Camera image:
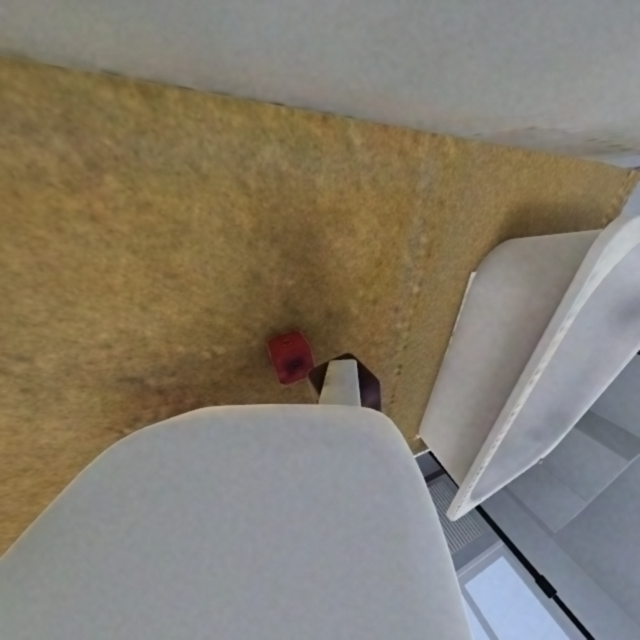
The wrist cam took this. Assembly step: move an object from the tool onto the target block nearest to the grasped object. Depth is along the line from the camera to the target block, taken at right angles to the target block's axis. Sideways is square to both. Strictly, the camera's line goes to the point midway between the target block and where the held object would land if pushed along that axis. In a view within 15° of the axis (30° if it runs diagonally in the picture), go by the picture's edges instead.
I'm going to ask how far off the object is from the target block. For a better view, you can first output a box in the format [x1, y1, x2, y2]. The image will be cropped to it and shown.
[260, 290, 400, 430]
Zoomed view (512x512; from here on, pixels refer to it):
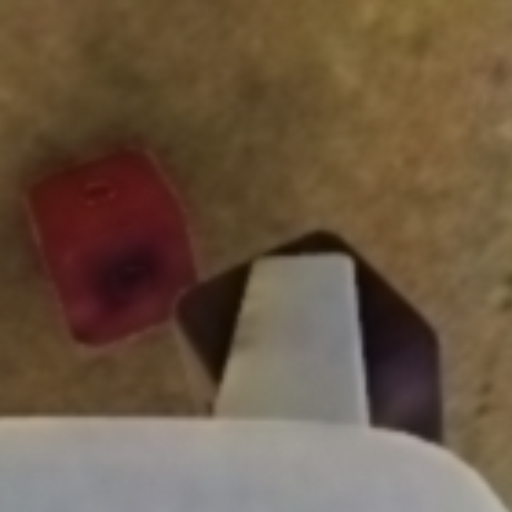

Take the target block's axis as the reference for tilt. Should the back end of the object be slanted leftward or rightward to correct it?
It should be slanted leftward.

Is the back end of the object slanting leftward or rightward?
It slants rightward.

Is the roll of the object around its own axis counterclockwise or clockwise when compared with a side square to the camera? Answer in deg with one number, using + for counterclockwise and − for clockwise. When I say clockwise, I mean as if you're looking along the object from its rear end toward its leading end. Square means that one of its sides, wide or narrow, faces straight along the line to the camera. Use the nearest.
-19
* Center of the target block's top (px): (131, 284)
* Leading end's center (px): (260, 320)
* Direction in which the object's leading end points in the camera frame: [-0.42, -0.40, 0.82]
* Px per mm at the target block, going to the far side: 3.4
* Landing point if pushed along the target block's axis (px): (205, 234)
